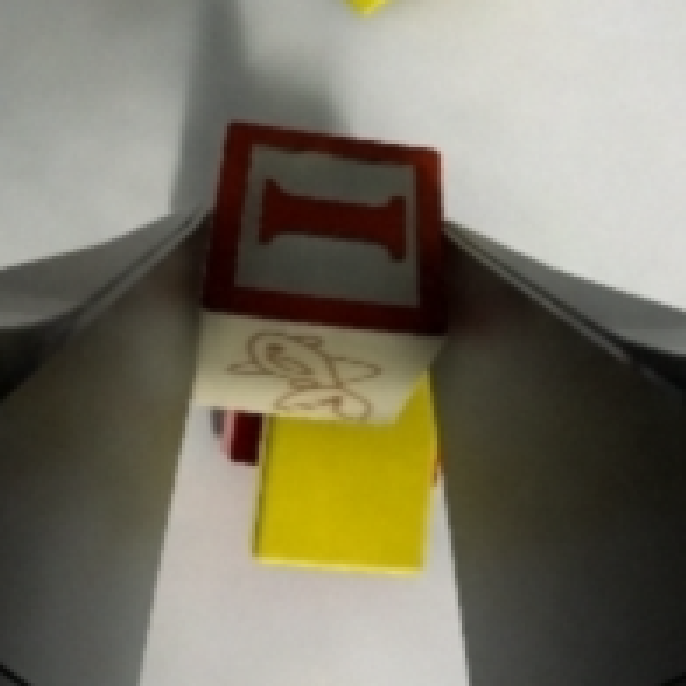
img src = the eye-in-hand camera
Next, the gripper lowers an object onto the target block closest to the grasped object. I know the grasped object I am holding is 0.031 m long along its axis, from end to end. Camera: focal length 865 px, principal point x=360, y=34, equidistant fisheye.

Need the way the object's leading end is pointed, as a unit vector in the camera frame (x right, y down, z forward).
[-0.19, 0.71, 0.68]
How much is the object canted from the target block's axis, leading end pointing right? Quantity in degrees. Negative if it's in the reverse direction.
-2
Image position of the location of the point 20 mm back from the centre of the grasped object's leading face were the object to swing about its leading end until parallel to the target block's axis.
x=315, y=322
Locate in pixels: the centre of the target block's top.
x=359, y=398
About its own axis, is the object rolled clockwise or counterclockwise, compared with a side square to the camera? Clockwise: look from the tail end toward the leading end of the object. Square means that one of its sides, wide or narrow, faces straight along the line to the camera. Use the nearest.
counterclockwise
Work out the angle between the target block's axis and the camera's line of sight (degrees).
10
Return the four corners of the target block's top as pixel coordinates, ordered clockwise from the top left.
x=295, y=215, x=457, y=237, x=425, y=574, x=252, y=561
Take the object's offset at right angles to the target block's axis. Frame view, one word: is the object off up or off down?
up
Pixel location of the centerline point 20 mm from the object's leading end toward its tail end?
x=318, y=266
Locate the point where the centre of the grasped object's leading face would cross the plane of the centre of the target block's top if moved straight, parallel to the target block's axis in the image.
x=292, y=334
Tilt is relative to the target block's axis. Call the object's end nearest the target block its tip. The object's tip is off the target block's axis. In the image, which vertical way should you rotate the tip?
Up
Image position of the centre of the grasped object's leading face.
x=299, y=330
